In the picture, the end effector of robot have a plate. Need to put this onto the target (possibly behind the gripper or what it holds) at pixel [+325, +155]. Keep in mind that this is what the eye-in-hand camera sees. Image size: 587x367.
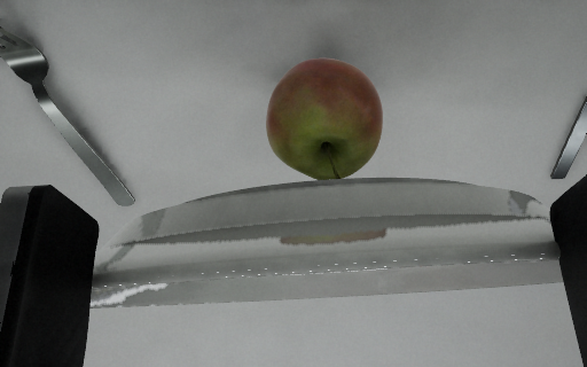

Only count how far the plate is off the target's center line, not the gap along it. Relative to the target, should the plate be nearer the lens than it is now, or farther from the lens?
Farther

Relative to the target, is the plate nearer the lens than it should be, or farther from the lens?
Nearer

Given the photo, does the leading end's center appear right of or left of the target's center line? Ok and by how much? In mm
2.7 mm left

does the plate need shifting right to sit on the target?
yes

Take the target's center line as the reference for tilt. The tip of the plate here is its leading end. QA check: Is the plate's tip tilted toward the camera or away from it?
The tip is tilted 29.6° toward the camera.

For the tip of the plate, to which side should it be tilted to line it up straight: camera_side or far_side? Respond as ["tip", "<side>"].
["tip", "far_side"]

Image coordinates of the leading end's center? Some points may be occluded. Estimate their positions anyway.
(325, 218)

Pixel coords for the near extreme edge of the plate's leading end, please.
(319, 179)

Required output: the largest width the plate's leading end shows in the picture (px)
347

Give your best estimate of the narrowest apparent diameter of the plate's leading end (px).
61

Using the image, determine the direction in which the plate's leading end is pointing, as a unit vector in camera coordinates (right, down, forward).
[-0.05, -0.97, 0.24]

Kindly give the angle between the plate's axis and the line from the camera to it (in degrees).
80.5

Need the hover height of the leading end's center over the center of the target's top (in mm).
62.5

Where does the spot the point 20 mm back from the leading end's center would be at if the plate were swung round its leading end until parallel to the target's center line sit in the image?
(328, 257)

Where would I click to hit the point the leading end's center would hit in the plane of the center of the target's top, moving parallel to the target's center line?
(317, 124)

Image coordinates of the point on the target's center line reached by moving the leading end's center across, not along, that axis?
(333, 249)
